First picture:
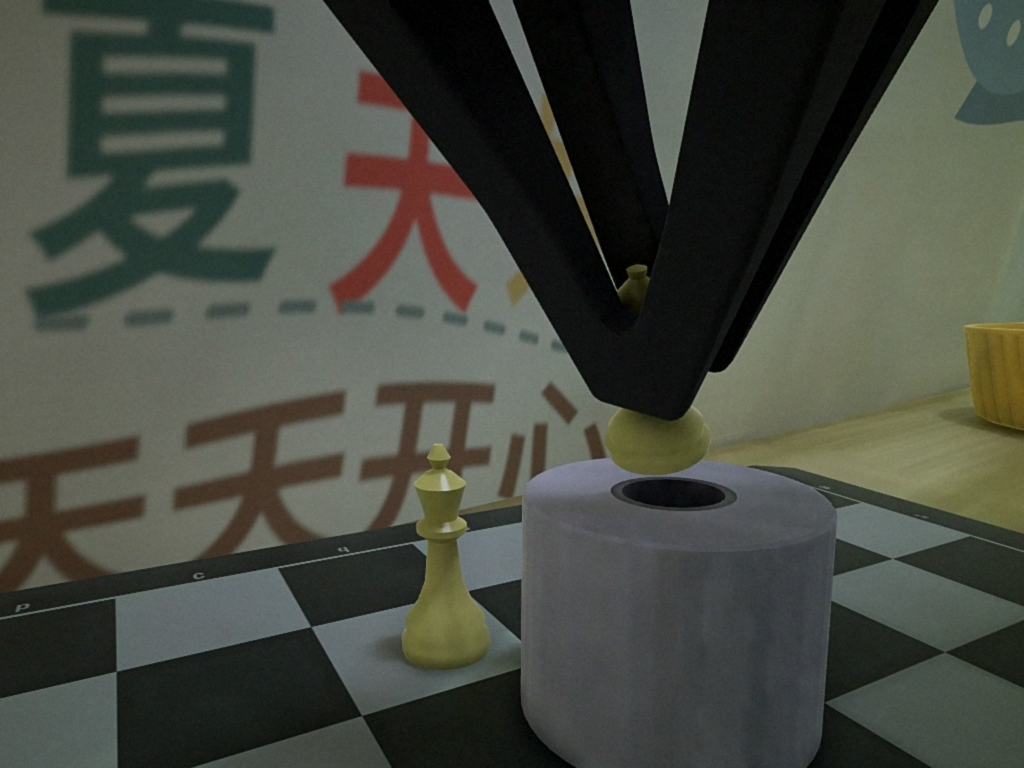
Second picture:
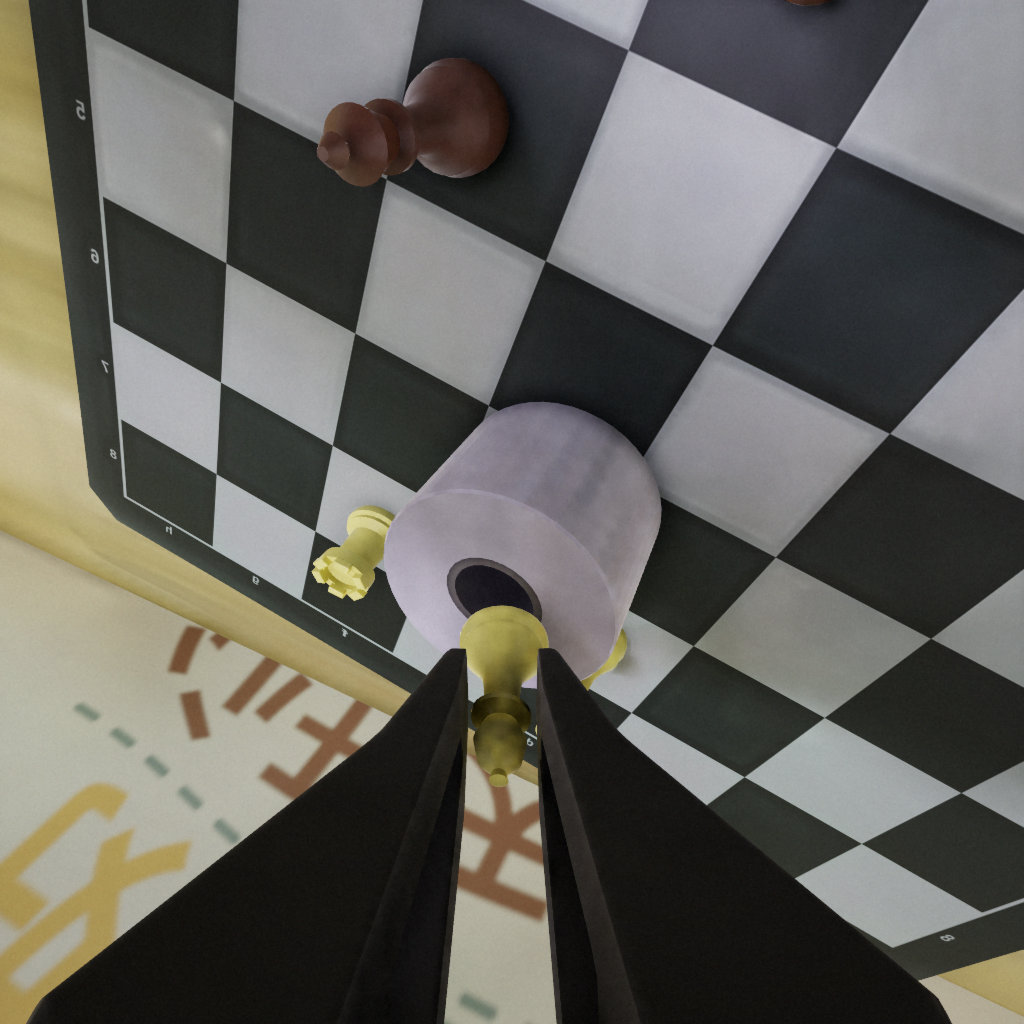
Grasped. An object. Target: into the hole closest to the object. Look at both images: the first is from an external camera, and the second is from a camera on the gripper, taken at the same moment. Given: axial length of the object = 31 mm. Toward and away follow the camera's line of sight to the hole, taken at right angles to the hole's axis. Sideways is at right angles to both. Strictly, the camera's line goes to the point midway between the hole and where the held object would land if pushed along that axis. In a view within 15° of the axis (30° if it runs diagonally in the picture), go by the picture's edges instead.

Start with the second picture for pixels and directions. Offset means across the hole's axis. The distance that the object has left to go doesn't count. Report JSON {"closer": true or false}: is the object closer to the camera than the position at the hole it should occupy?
{"closer": true}
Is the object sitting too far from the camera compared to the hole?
No
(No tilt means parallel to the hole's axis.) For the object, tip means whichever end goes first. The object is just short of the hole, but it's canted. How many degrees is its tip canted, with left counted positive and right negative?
+18°
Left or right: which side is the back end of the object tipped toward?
Right
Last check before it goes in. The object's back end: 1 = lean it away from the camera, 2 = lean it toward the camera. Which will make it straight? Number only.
1
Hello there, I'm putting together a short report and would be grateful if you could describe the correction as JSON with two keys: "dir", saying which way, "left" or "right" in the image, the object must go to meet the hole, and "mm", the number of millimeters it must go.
{"dir": "left", "mm": 5.8}
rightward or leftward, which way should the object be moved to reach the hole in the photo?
leftward
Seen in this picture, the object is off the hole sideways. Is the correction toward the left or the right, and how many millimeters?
Toward the left, 5.8 mm
